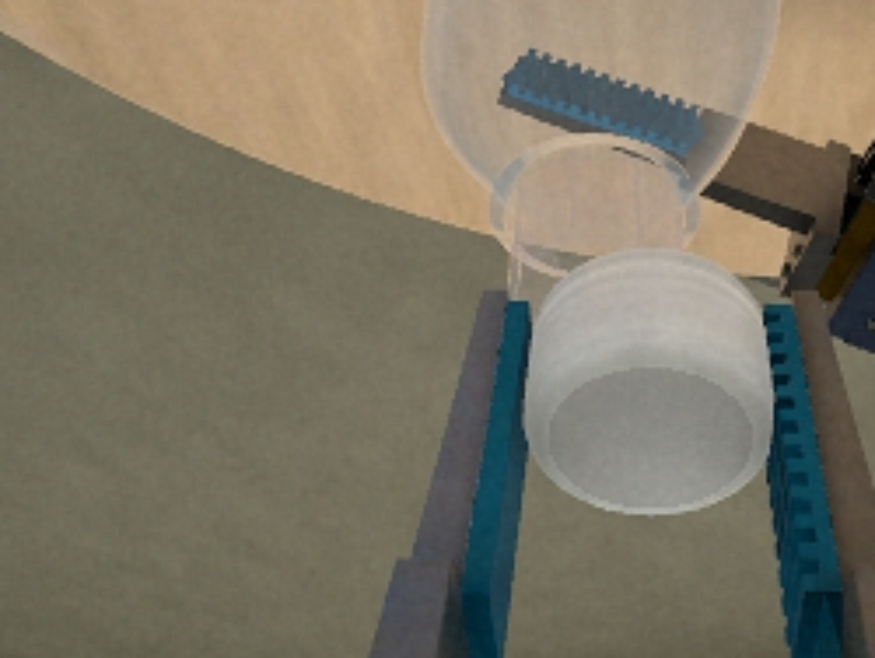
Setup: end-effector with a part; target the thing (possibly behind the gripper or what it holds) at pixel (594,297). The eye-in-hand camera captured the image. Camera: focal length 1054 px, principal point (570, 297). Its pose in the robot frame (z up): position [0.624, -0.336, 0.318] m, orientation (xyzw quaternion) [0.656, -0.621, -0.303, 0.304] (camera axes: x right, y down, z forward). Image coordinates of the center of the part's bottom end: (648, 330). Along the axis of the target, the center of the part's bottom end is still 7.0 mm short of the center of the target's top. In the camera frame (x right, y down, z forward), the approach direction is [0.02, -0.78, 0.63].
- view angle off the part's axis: 41°
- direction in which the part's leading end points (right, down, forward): [0.05, -0.63, 0.77]
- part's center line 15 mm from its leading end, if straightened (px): (651, 418)
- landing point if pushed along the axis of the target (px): (647, 292)
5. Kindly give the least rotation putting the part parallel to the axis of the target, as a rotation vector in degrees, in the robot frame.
[2, -11, 0]
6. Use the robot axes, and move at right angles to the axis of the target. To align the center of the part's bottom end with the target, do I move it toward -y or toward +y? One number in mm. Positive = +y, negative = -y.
7.7
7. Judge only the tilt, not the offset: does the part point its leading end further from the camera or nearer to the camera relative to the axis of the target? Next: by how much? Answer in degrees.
12° further
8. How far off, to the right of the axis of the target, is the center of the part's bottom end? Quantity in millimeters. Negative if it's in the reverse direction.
7.8
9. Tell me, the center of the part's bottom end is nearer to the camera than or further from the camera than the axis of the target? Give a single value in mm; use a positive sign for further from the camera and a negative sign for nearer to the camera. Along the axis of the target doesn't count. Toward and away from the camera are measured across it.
-1.0
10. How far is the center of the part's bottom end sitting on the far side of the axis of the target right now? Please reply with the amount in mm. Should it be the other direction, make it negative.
-1.0
